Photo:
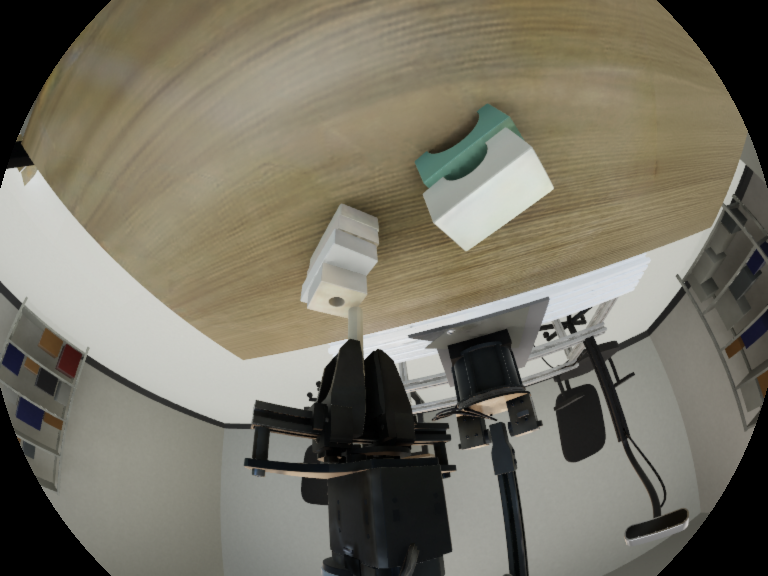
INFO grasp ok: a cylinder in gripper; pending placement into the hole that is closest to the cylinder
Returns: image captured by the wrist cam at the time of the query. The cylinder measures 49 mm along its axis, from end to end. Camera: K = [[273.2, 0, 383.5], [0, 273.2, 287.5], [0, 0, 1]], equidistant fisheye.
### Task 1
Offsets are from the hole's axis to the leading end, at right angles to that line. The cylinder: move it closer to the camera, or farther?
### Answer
Closer

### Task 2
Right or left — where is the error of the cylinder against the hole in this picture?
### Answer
Right
